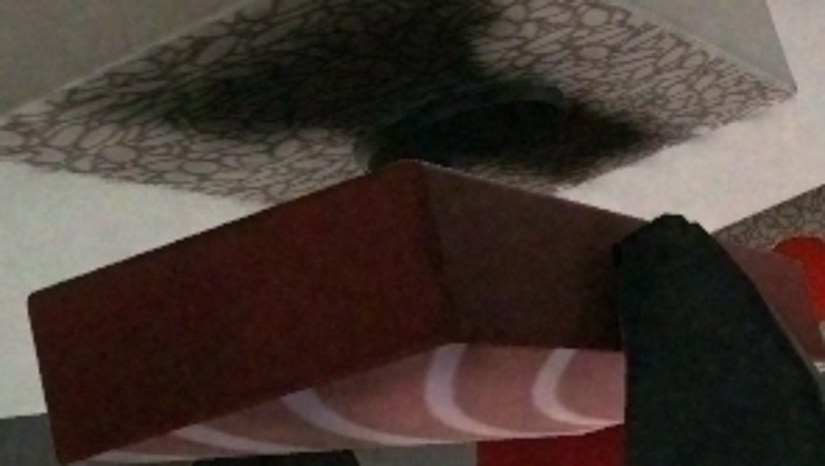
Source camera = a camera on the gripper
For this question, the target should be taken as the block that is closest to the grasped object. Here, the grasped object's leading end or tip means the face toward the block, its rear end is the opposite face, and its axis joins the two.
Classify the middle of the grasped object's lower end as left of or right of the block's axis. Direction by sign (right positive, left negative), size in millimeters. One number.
0.0
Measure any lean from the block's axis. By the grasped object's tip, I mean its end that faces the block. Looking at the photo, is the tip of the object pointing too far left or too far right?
It's pointing too far right.
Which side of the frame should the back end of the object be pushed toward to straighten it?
Right
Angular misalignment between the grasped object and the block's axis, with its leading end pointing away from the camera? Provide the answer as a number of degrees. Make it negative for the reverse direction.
0
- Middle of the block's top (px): (463, 139)
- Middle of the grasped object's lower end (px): (506, 272)
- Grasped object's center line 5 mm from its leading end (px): (523, 339)
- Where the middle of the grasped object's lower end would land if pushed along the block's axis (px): (463, 139)
